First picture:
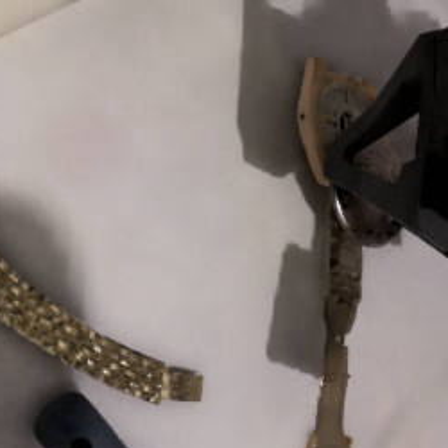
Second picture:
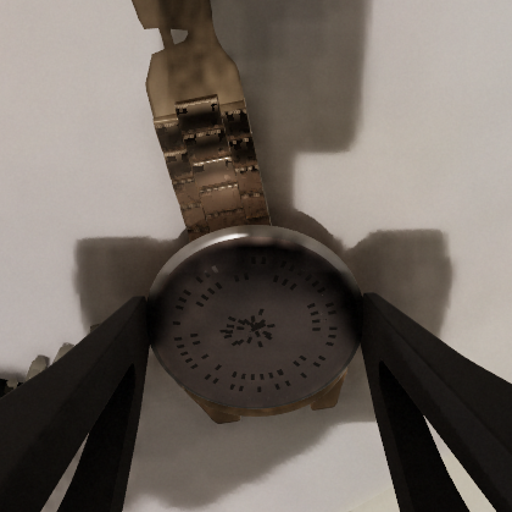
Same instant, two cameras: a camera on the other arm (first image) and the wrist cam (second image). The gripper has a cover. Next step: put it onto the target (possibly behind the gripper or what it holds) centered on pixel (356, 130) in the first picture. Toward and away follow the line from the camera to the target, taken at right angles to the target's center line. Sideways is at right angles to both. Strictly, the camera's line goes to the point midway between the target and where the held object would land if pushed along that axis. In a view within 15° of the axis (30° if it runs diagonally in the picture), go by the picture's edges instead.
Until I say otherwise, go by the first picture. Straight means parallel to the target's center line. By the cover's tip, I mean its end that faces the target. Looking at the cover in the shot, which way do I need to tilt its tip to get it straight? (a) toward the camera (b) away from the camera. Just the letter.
a

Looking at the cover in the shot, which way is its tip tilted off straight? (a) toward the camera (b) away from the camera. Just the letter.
b

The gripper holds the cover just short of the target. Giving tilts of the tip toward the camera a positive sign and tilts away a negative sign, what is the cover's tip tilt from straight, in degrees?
-3°

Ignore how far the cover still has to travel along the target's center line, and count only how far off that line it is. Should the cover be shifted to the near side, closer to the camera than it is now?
No

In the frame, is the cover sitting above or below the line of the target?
Below

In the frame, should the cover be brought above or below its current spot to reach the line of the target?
Above

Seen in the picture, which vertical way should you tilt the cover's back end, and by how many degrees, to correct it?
Up, 7°

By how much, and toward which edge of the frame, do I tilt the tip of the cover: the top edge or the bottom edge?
7° toward the bottom edge
